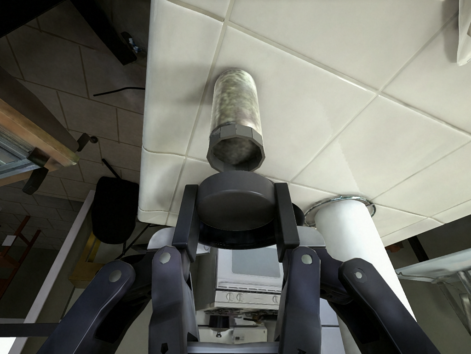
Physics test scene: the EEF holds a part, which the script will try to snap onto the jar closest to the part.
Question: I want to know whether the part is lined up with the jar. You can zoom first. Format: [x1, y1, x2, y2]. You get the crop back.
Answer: [170, 120, 290, 240]
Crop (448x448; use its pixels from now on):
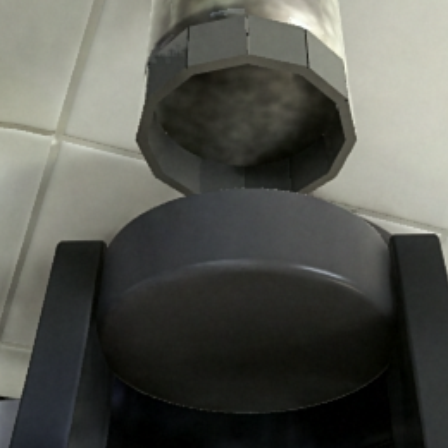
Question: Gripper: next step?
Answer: It's lined up and straight, so guide it straight on.
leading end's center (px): [247, 278]
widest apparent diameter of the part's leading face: 290 px
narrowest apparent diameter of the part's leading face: 160 px
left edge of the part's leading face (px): [102, 279]
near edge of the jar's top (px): [245, 55]
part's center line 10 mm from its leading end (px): [247, 334]
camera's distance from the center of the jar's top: 14.4 cm
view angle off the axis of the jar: 47 deg
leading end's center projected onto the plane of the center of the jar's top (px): [246, 141]
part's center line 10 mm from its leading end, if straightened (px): [248, 334]
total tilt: 0 deg
